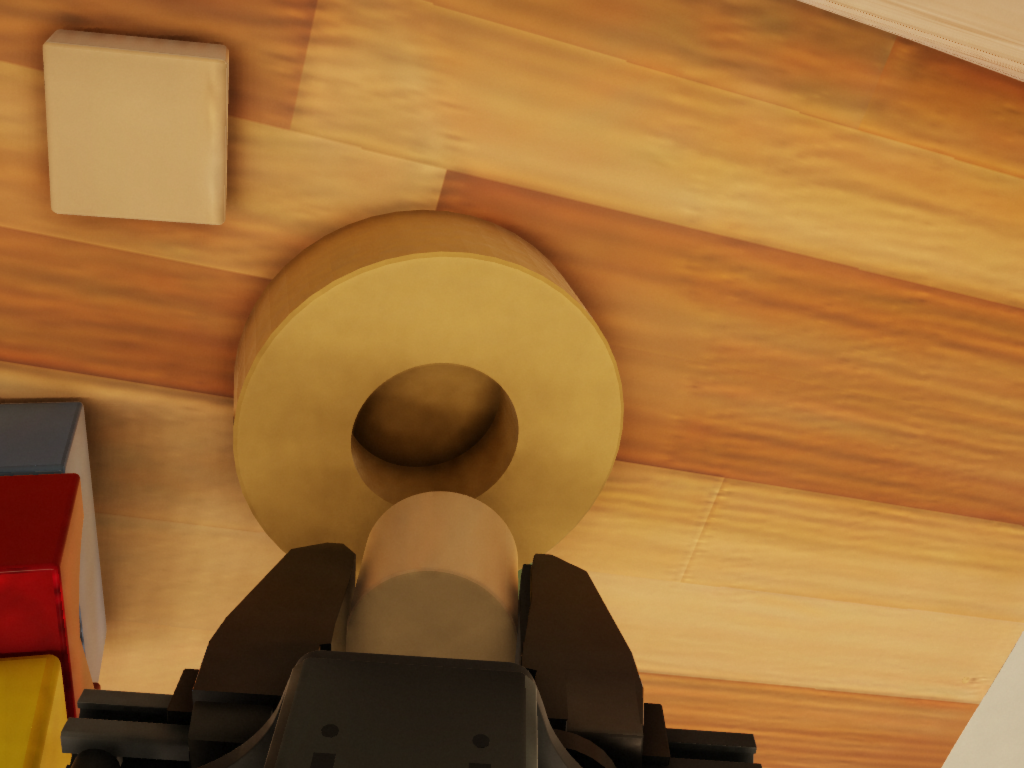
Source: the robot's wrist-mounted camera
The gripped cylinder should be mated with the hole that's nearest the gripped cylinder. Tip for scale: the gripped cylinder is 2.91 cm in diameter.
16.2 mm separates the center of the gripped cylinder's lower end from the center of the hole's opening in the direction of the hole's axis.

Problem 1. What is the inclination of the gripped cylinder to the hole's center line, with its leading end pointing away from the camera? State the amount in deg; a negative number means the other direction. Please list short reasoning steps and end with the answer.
Leading end at (441, 558)
20 mm back along its center line: (434, 616)
If it were straight, that would be at (459, 625)
The difference has a component of 13.9 px closer to the camera
At about 4.48 px/mm, that's 13.9 / 4.48 = 3.1 mm
Its back end leans asin(3.1 / 20) = 9° that way, so its leading end points farther from the camera
Answer: +9
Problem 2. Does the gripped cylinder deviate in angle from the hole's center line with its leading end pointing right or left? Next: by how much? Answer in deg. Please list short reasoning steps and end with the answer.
Leading end at (441, 558)
20 mm back along its center line: (434, 616)
If it were straight, that would be at (459, 625)
The difference has a component of 21.3 px left
At about 5.78 px/mm, that's 21.3 / 5.78 = 3.7 mm
Its back end leans asin(3.7 / 20) = 11° that way, so its leading end points right
Answer: Right, 11 degrees
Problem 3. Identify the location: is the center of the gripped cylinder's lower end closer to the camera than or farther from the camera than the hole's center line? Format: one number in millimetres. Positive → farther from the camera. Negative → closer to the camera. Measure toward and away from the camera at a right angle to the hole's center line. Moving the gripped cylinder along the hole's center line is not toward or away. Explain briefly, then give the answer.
Leading end at (441, 558), hole at (436, 439)
Gap along the axis ≈ 16.2 mm
Pushed straight in, it lands at (428, 512)
Its miss has a component of 67.7 px farther from the camera
Scale that way ≈ 4.21 px/mm
Offset = 67.7 / 4.21 = 16.1 mm
Answer: +16.1
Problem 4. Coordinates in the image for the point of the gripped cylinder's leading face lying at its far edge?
(458, 622)
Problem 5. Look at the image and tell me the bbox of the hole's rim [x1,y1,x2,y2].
[351, 362, 518, 511]
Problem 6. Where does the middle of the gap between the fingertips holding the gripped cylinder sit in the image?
(438, 591)
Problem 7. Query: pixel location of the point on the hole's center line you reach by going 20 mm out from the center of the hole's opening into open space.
(453, 493)
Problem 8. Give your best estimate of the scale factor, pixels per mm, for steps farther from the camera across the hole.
4.4
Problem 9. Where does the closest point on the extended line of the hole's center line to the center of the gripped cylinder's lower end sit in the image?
(449, 482)
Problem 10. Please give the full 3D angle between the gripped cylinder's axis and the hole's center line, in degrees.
14 degrees
